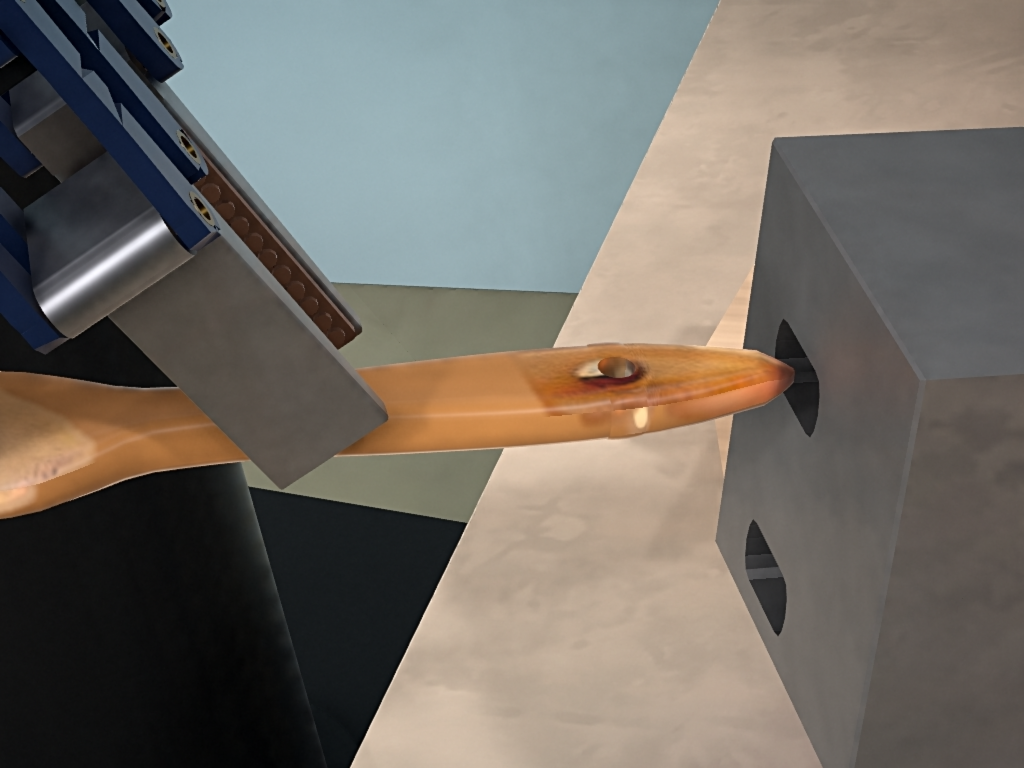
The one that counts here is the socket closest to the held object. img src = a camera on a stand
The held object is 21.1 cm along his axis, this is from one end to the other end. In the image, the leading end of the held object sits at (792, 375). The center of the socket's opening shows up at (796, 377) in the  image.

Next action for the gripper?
Move the held object 5.1 mm farther from the camera. Then slide it straight in.
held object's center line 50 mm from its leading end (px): (512, 398)
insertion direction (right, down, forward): [0.97, -0.06, 0.23]
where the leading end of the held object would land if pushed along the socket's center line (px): (805, 374)
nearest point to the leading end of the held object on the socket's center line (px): (783, 378)
